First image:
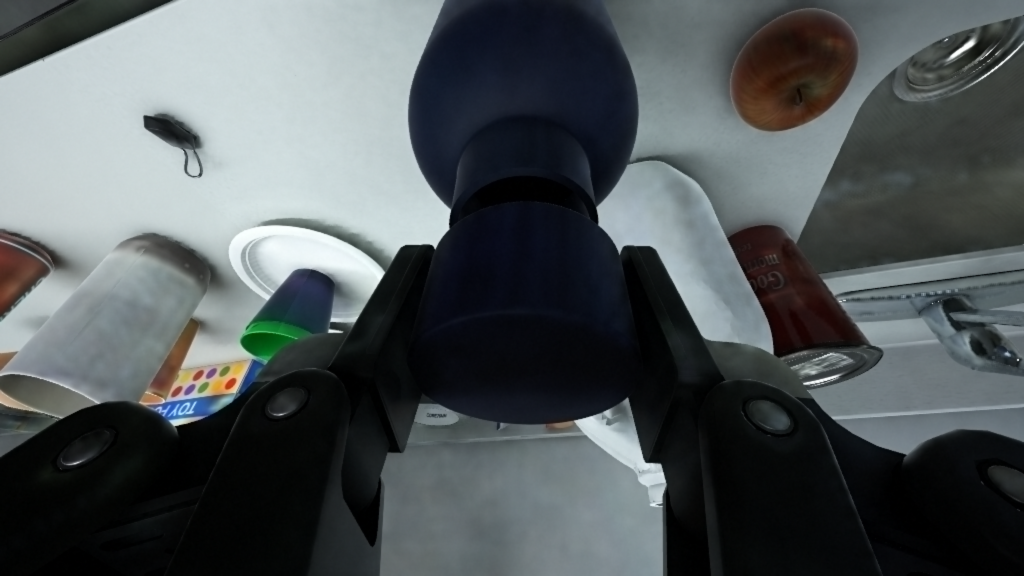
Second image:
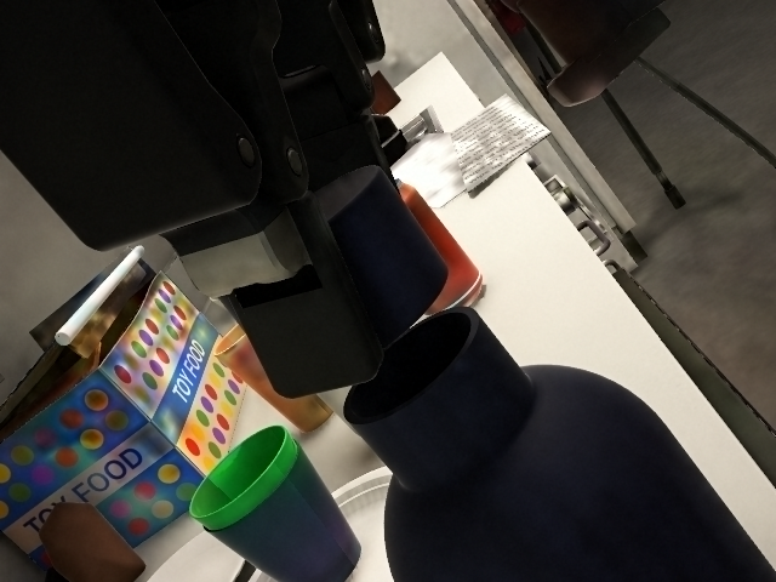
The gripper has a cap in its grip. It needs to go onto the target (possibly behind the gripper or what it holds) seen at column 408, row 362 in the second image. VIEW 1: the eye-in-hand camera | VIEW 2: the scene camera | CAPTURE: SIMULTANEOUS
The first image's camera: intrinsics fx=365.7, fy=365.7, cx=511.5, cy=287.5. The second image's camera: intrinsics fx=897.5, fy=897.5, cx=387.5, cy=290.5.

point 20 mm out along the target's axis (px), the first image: [523, 297]
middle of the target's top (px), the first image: [523, 232]
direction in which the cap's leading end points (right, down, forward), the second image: [0.55, 0.78, 0.28]
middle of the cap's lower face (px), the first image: [525, 277]
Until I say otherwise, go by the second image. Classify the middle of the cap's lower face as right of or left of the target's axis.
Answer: left
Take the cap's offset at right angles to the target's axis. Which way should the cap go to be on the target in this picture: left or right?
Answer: right
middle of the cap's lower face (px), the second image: [365, 323]
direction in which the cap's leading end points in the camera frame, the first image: [0.04, -0.75, 0.66]
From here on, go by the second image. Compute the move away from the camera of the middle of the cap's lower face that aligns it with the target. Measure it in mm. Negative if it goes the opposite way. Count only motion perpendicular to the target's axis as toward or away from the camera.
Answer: -0.5
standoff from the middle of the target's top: 12.9 mm
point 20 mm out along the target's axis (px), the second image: [351, 294]
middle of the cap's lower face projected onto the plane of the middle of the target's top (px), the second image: [402, 367]
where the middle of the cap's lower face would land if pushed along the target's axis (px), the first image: [525, 237]
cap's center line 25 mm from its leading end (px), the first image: [522, 376]
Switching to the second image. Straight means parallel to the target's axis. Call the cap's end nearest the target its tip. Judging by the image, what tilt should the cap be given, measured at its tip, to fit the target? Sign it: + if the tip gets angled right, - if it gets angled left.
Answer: 4°
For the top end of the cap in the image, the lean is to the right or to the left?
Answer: right
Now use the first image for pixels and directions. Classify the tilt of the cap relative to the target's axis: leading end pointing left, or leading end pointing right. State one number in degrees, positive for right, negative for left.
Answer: 1
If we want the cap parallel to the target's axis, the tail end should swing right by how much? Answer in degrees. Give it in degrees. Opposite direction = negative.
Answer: 1
